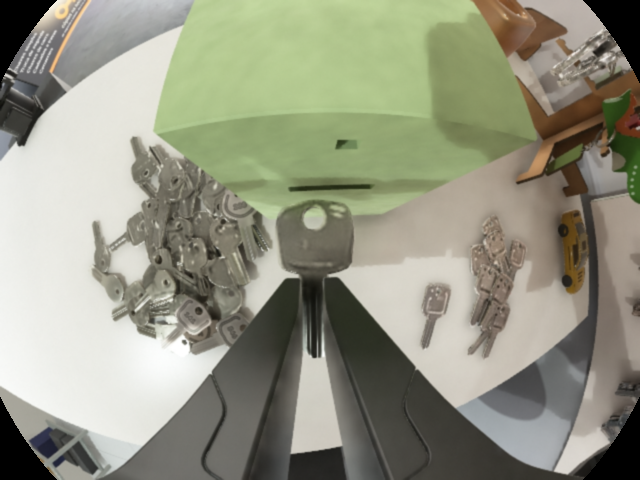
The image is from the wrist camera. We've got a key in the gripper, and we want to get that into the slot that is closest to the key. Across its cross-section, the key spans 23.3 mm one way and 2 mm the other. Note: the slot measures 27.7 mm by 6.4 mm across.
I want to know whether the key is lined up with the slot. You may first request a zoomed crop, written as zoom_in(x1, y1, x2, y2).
zoom_in(120, 140, 410, 430)
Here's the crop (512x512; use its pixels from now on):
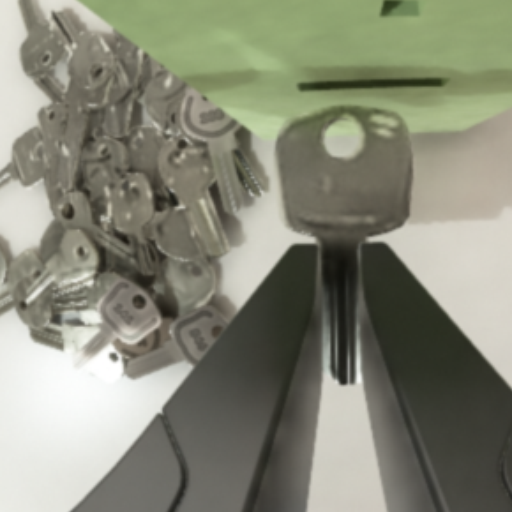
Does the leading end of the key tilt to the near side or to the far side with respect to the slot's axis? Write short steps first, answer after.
Leading end at (340, 105)
30 mm back along its center line: (344, 289)
If it were straight, that would be at (350, 287)
The difference has a component of 1.5 px to the near side
At about 1.38 px/mm, that's 1.5 / 1.38 = 1.1 mm
Its back end leans asin(1.1 / 30) = 2° that way, so its leading end points to the far side
So: far side
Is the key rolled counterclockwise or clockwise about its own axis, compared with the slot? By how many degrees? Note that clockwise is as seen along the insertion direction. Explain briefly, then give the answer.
Across its leading end, its midline runs from (294, 109) to (390, 102)
Matched to the slot, that would run from (291, 106) to (390, 105)
So it's rolled about 15° counterclockwise
So: 15° counterclockwise
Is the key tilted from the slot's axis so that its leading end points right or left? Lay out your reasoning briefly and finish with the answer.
Leading end at (340, 105)
30 mm back along its center line: (344, 289)
If it were straight, that would be at (350, 287)
The difference has a component of 5.3 px left
At about 6.12 px/mm, that's 5.3 / 6.12 = 0.9 mm
Its back end leans asin(0.9 / 30) = 2° that way, so its leading end points right
So: right
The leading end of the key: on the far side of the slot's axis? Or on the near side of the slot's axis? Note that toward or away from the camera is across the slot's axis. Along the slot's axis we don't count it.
near side
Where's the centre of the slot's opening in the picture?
(373, 83)
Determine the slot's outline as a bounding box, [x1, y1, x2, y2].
[295, 78, 452, 91]
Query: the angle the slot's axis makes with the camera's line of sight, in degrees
76
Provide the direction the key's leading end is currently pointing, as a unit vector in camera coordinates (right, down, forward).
[-0.02, -1.00, 0.07]
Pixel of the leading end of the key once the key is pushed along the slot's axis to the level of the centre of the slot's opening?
(339, 76)
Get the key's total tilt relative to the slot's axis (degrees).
3
